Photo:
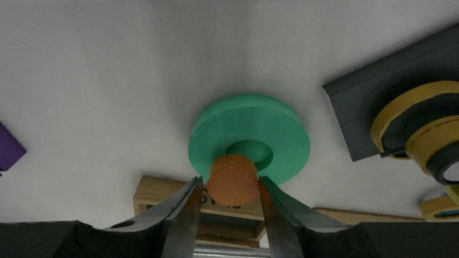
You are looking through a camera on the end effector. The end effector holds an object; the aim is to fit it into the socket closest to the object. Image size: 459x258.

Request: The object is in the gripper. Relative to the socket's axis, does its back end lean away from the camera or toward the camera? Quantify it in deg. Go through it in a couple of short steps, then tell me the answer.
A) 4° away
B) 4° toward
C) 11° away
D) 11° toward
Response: If it were straight, the object would be seen about 52° from end-on
It's seen about 41° from end-on
Its back end leans 52 - 41 = 11° toward the camera, so its leading end points away from the camera
So: D

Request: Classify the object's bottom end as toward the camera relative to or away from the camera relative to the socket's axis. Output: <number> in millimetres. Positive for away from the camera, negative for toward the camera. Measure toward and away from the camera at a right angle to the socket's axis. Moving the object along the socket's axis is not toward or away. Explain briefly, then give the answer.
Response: Leading end at (233, 173), socket at (248, 157)
Gap along the axis ≈ 8.3 mm
Pushed straight in, it lands at (233, 165)
Its miss has a component of 7.3 px away from the camera
Scale that way ≈ 0.87 px/mm
Offset = 7.3 / 0.87 = 8.4 mm
So: 8.4

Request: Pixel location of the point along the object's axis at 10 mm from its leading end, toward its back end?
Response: (233, 183)

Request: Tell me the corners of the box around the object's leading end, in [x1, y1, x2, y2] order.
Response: [209, 153, 257, 191]

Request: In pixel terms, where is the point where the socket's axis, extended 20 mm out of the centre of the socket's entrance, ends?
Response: (249, 179)

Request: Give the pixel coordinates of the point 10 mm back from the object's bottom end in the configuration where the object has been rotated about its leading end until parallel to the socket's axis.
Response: (232, 185)
